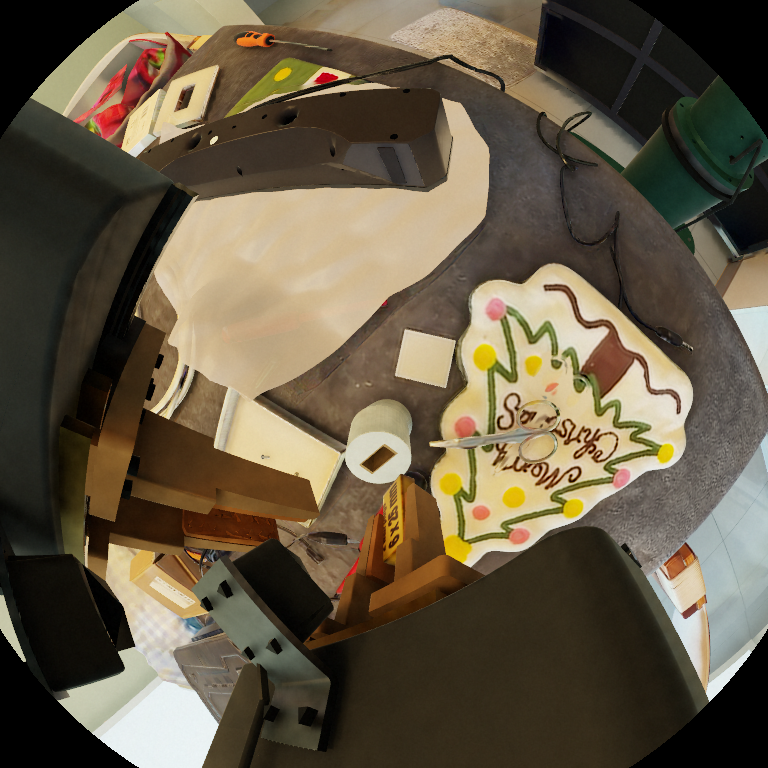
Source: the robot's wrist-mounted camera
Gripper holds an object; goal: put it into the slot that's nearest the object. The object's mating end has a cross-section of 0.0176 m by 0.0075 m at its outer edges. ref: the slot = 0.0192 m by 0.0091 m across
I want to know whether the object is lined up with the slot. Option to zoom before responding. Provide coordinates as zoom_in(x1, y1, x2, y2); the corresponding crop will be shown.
zoom_in(310, 370, 490, 550)
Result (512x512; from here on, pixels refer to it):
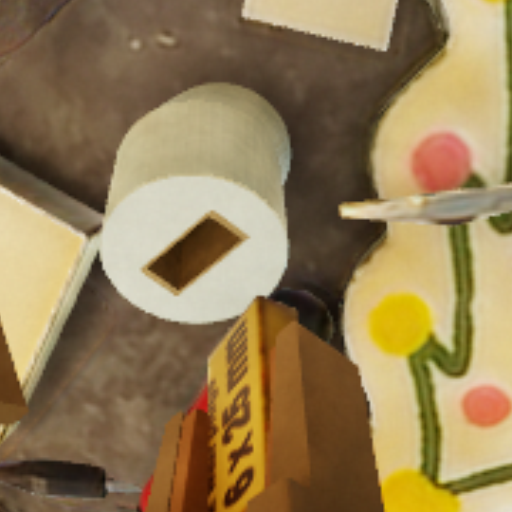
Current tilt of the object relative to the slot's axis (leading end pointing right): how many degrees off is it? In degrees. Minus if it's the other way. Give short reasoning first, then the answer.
Leading end at (250, 330)
30 mm back along its center line: (253, 467)
If it were straight, that would be at (254, 466)
The difference has a component of 1.2 px left
At about 6.95 px/mm, that's 1.2 / 6.95 = 0.2 mm
Its tail end leans asin(0.2 / 30) = 0° that way
Final answer: 0
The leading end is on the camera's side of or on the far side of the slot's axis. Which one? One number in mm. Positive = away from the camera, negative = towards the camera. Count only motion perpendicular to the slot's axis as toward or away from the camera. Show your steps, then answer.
Leading end at (250, 330), slot at (193, 254)
Gap along the axis ≈ 32.7 mm
Pushed straight in, it lands at (247, 221)
Its miss has a component of 33.3 px towards the camera
Scale that way ≈ 3.96 px/mm
Offset = 33.3 / 3.96 = 8.4 mm
Final answer: -8.4
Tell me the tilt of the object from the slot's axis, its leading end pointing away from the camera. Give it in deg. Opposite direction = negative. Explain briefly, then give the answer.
If it were straight, the object would be seen about 42° from end-on
It's seen about 43° from end-on
Its tail end leans 43 - 42 = 1° away from the camera, so its leading end points towards the camera
Final answer: -1
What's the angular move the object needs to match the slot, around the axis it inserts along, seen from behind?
14 degrees clockwise
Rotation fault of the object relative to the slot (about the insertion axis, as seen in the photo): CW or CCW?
CCW
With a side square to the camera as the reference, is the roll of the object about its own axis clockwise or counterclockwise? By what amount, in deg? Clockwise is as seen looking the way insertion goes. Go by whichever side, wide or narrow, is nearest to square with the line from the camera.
31° clockwise
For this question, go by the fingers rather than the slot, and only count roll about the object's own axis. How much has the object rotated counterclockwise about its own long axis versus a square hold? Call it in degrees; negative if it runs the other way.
11
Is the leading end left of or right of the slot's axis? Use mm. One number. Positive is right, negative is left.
10.8
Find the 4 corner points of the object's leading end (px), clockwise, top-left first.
(258, 288), (296, 305), (243, 369), (206, 354)
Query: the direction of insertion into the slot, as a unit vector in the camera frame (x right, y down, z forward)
[0.02, -0.40, 0.92]
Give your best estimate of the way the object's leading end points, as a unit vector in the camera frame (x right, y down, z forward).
[0.02, -0.40, 0.91]
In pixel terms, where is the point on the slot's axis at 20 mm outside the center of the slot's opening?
(190, 318)
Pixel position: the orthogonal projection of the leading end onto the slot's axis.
(187, 365)
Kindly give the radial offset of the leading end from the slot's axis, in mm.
13.7
